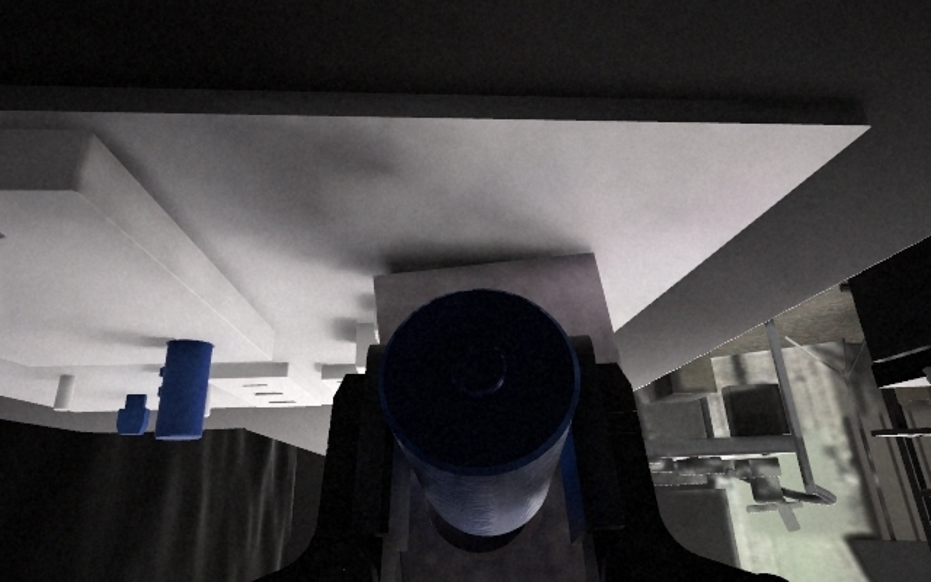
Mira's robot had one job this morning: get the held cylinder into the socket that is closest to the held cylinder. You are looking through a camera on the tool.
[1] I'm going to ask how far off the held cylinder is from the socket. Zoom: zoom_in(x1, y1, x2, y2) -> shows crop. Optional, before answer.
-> zoom_in(330, 272, 640, 582)
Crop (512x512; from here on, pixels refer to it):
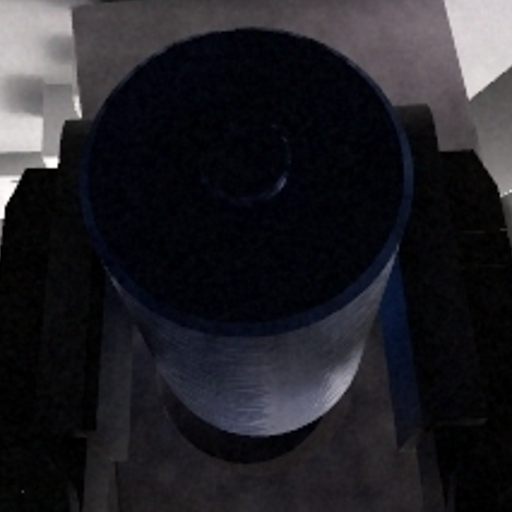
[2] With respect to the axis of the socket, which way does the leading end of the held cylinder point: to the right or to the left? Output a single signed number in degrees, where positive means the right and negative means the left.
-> 7
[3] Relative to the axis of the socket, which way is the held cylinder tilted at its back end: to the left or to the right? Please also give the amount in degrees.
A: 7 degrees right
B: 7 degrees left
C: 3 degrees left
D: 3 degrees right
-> B
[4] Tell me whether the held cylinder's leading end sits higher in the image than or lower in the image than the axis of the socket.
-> higher
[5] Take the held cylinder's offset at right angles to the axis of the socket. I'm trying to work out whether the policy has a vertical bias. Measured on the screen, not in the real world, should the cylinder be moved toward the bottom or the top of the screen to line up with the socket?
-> Bottom
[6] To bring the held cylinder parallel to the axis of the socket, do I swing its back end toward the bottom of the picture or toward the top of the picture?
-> down
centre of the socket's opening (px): (256, 364)
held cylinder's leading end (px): (257, 321)
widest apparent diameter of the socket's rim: 213 px
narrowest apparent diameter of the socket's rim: 198 px
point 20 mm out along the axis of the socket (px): (270, 365)
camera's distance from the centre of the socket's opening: 15.9 cm
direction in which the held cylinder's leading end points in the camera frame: [0.05, 0.54, 0.84]
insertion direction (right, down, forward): [-0.07, 0.35, 0.94]
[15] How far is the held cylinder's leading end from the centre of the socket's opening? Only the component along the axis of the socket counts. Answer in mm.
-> Unclear from nearly end-on: about 11 to 28 mm. A look from the side would settle it.
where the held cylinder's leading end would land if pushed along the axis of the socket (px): (247, 324)
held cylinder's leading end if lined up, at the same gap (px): (267, 365)
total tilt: 14 degrees
